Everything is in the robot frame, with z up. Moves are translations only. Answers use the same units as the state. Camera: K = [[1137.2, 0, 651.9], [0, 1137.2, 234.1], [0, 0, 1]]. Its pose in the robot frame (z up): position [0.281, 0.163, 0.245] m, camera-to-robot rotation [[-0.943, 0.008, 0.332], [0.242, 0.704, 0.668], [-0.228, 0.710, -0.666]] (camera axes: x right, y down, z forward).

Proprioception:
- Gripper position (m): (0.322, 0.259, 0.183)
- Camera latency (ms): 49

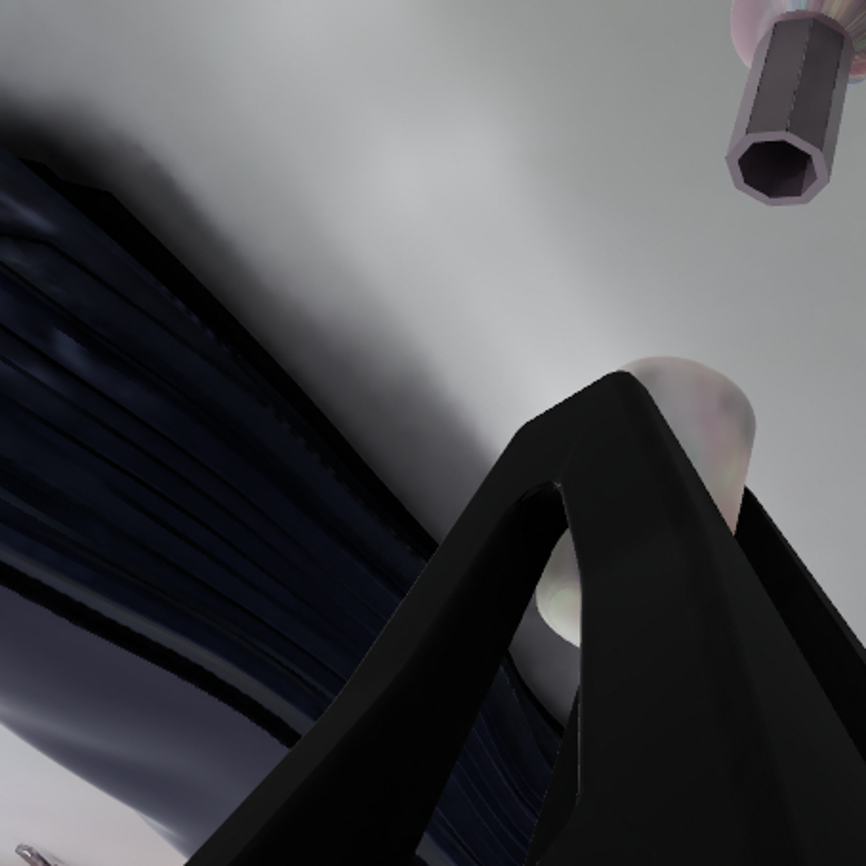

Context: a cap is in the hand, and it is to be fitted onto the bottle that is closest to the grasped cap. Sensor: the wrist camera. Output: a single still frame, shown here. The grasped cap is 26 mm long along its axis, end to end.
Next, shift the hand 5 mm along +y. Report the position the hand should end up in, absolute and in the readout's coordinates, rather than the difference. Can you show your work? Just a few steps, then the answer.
Now at (0.322, 0.259, 0.183)
Move by (0.000, 0.005, 0.000)
x: 0.322 + 0.000 = 0.322
y: 0.259 + 0.005 = 0.264
z: 0.183 + 0.000 = 0.183
=> (0.322, 0.264, 0.183)
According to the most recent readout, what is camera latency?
49 ms
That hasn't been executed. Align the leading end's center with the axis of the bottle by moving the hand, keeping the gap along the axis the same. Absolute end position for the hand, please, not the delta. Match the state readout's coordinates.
(0.316, 0.254, 0.183)
